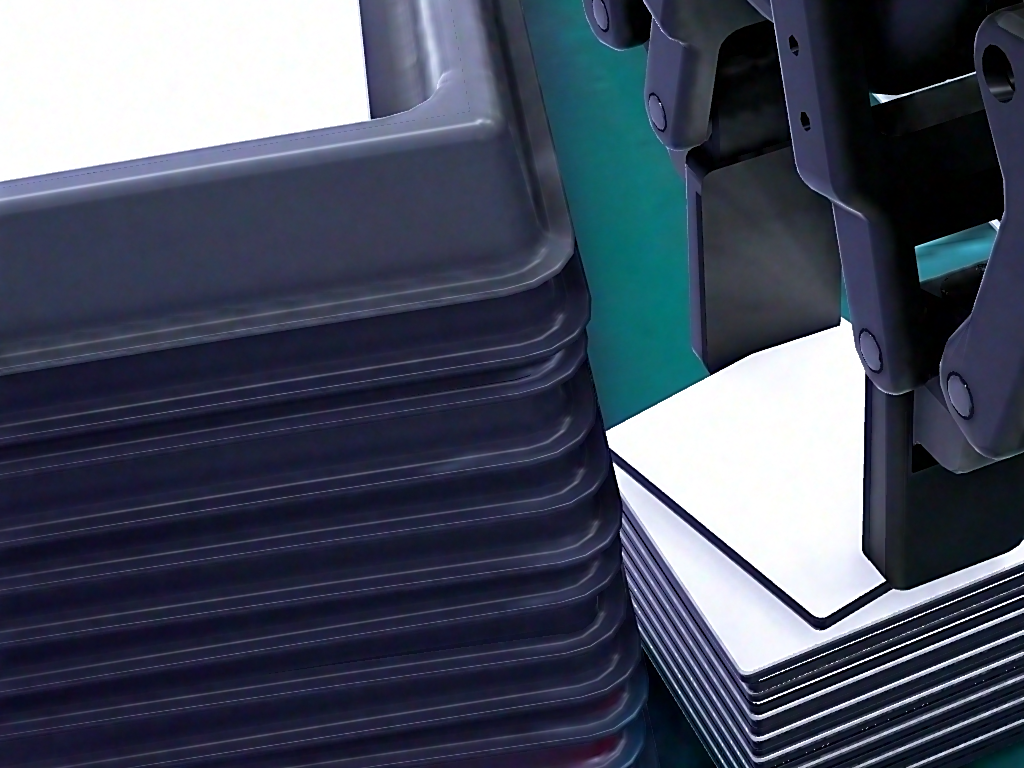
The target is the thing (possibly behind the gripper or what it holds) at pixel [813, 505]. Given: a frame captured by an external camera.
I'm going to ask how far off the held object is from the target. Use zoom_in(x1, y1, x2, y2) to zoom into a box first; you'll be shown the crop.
zoom_in(394, 130, 1024, 760)
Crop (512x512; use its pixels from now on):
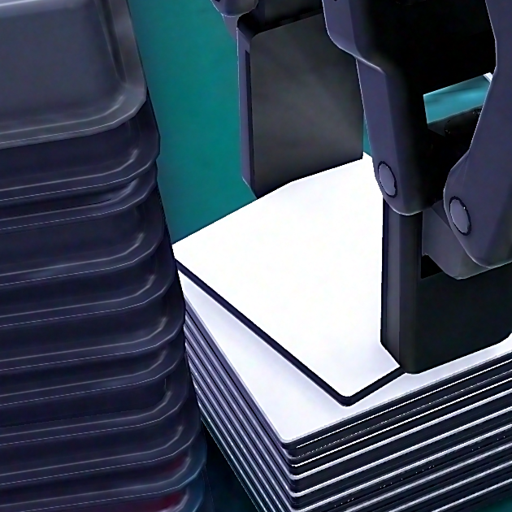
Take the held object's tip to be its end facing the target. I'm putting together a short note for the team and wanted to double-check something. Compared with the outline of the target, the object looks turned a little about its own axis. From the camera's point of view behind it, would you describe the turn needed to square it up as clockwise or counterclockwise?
Clockwise
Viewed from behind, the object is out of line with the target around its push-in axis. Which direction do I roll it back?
Clockwise
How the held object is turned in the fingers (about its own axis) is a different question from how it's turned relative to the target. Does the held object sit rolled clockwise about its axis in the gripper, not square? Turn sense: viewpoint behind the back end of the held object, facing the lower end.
No
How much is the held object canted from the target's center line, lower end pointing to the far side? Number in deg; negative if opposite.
-1
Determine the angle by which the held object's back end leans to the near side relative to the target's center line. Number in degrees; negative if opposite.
-1
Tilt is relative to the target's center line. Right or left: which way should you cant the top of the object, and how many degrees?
Left, 5 degrees
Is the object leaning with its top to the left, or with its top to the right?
Top to the right
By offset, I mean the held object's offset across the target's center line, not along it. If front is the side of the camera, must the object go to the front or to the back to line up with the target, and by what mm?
To the front, 3 mm.
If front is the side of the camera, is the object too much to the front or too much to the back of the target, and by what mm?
Too much to the back, 3 mm.
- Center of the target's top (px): (340,305)
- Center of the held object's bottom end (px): (351,273)
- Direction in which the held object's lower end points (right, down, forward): [0.06, 0.77, 0.63]
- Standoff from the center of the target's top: 4 mm
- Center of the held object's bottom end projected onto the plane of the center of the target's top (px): (352,291)
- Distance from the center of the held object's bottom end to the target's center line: 4 mm
